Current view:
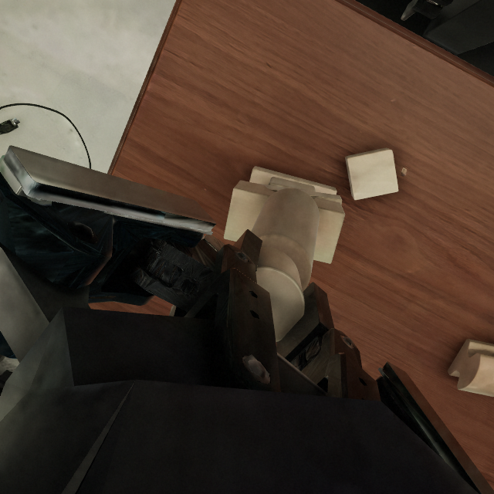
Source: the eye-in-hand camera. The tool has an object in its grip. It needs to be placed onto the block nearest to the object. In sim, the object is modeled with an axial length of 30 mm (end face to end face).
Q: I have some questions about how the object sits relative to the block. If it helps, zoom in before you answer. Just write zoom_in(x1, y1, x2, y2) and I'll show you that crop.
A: zoom_in(190, 170, 350, 330)
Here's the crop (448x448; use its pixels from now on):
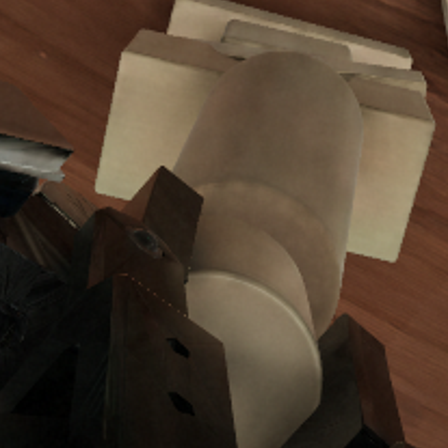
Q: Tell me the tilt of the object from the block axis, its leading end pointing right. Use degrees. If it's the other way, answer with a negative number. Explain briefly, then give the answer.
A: Leading end at x=208, y=307
10 mm back along its center line: x=207, y=329
If it were straight, that would be at x=203, y=333
The difference has a component of 3.9 px right
At about 7.23 px/mm, that's 3.9 / 7.23 = 0.5 mm
Its tail end leans asin(0.5 / 10) = 3° that way, so its leading end points left
=> -3
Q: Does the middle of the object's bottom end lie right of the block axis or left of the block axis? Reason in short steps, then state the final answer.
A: Leading end at x=208, y=307, block at x=234, y=282
Gap along the axis ≈ 4.7 mm
Pushed straight on, it lands at x=210, y=296
Its miss has a component of 21.2 px left
Scale that way ≈ 6.71 px/mm
Offset = 21.2 / 6.71 = 3.2 mm
=> left
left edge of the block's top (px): x=131, y=263
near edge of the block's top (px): x=253, y=183
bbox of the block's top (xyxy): [132, 182, 339, 378]
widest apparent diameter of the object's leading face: 197 px
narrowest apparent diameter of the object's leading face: 184 px
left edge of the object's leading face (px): x=111, y=291
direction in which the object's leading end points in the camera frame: [0.05, -0.23, 0.97]
